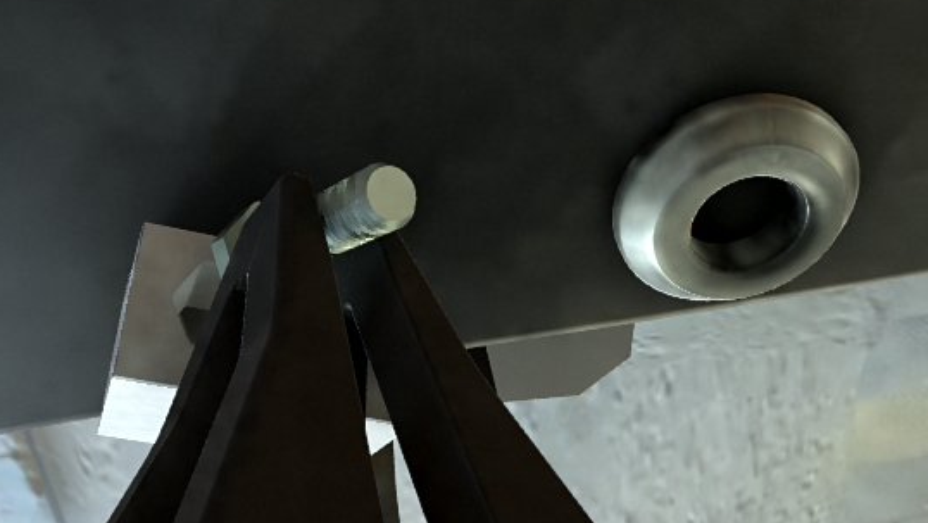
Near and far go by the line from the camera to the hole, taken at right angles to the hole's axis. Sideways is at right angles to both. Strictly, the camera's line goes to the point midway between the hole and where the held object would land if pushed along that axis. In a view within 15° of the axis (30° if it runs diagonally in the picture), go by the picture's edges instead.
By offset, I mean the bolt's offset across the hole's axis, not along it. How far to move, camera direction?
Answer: 4 mm toward the camera.
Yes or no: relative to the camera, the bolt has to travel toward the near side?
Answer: Yes
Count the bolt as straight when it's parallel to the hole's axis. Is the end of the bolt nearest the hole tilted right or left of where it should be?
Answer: left
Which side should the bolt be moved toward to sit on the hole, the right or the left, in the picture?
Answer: left
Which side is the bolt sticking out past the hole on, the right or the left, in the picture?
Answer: right
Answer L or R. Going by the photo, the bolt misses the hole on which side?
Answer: R
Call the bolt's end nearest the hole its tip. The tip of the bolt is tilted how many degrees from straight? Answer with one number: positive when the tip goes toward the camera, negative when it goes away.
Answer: -5.0°
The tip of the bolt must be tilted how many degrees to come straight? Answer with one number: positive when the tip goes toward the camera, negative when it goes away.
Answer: +5.0°
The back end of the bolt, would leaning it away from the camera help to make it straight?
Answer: Yes
